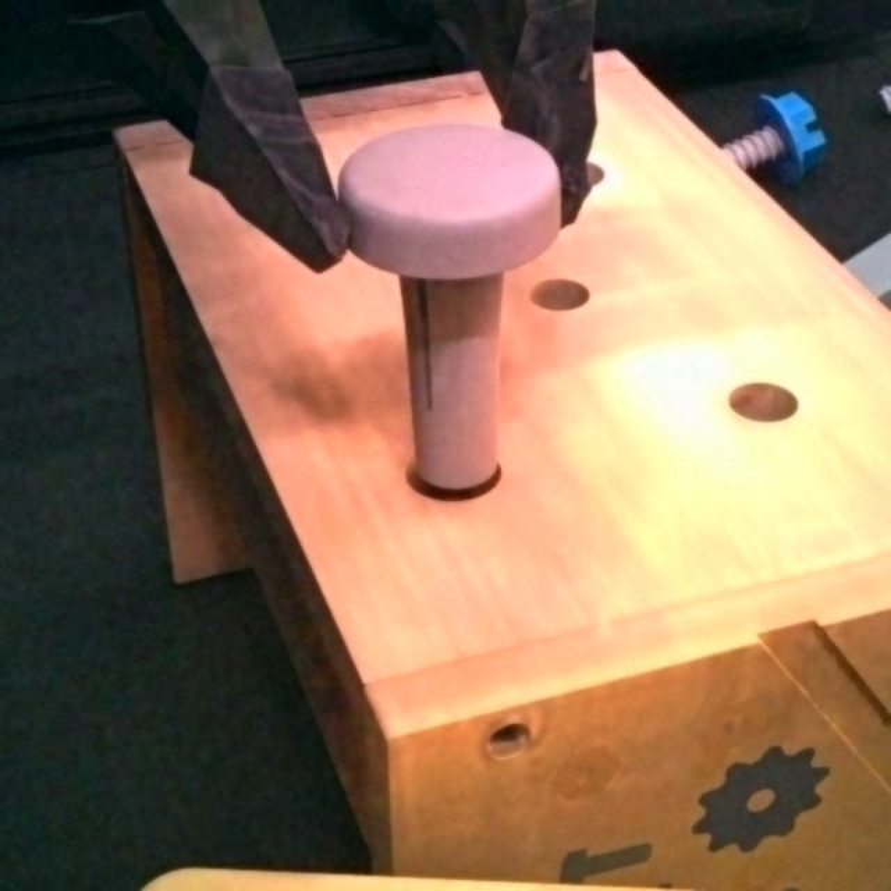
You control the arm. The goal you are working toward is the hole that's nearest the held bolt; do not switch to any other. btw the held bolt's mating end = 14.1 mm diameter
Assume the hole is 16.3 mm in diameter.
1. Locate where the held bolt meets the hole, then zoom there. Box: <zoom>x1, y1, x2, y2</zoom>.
<zoom>220, 150, 680, 610</zoom>
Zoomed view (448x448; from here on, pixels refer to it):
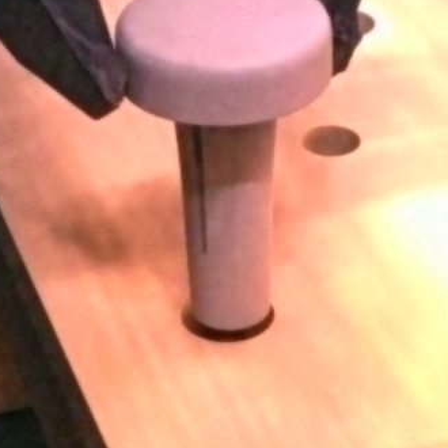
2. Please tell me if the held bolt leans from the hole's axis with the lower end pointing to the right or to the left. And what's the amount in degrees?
right, 1°
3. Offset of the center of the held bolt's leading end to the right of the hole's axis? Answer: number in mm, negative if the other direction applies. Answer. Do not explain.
+0.6
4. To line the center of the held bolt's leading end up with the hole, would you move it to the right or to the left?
left
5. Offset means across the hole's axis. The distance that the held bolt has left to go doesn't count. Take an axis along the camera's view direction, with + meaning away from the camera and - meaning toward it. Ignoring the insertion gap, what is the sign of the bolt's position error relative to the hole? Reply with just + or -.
-
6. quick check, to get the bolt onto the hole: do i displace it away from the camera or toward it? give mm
away from the camera, 1.6 mm
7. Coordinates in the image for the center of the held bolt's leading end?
(230, 307)
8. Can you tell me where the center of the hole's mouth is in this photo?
(227, 313)
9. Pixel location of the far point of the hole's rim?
(226, 285)
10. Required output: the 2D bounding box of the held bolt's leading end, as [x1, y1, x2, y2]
[190, 284, 270, 331]
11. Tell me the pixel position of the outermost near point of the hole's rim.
(227, 342)
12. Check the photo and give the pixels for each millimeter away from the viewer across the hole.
3.4
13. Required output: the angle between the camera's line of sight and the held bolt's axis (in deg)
54°
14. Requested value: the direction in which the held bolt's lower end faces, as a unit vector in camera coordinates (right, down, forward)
[0.03, 0.81, 0.58]
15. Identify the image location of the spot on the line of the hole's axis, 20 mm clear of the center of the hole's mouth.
(226, 217)
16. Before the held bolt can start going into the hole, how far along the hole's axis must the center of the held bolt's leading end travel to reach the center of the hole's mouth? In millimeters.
2.3 mm
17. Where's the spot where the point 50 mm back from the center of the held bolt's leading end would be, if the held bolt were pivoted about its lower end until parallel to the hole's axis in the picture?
(228, 50)
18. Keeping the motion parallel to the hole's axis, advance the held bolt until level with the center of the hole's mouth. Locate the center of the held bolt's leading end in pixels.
(230, 318)
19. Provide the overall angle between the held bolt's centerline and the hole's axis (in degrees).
1°
